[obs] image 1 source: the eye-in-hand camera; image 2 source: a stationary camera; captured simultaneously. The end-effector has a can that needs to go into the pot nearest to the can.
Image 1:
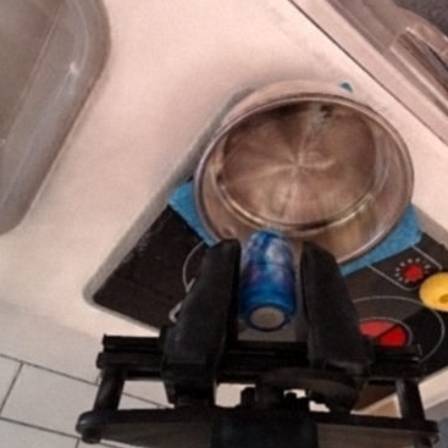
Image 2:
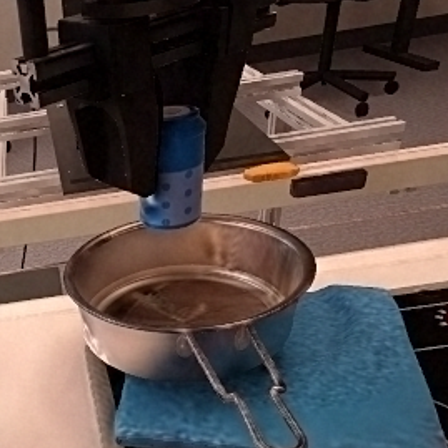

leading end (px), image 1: (267, 249)
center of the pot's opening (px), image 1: (302, 198)
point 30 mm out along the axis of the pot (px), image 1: (307, 245)
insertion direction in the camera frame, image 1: [-0.02, -0.68, 0.73]
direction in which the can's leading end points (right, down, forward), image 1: [-0.01, -0.69, 0.72]
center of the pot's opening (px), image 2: (183, 262)
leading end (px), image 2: (170, 217)
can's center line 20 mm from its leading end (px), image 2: (170, 159)
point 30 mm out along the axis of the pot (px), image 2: (184, 188)
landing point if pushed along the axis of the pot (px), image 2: (170, 283)
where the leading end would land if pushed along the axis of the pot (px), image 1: (267, 209)

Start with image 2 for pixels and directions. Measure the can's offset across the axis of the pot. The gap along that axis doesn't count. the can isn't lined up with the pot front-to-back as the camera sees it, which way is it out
forward, toward the camera

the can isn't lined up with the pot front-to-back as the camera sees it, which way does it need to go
back, away from the camera

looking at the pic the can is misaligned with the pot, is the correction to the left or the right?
to the right

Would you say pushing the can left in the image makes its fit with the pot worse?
Yes

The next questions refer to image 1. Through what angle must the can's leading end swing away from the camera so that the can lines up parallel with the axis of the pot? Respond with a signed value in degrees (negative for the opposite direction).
0.7
